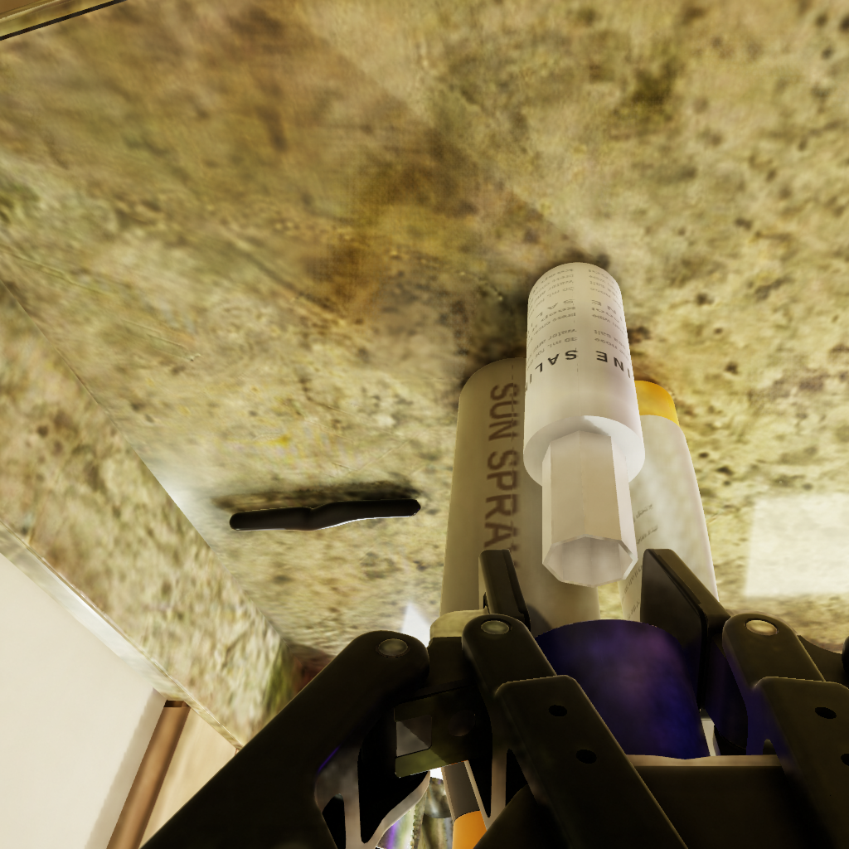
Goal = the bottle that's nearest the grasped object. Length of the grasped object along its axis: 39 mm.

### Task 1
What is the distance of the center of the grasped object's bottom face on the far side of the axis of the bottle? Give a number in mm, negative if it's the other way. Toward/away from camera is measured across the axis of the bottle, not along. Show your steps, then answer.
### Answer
Leading end at (597, 661), bottle at (589, 562)
Gap along the axis ≈ 31.4 mm
Pushed straight on, it lands at (589, 541)
Its miss has a component of 21.0 px toward the camera
Scale that way ≈ 2.35 px/mm
Offset = 21.0 / 2.35 = 8.9 mm
Answer: -8.9
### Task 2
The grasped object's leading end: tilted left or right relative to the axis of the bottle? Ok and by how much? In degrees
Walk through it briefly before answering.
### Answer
Leading end at (597, 661)
10 mm back along its center line: (605, 707)
If it were straight, that would be at (599, 707)
The difference has a component of 5.4 px right
At about 5.09 px/mm, that's 5.4 / 5.09 = 1.1 mm
Its back end leans asin(1.1 / 10) = 6° that way, so its leading end points left
Answer: 6° left
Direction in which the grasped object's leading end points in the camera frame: [0.02, -0.69, 0.73]
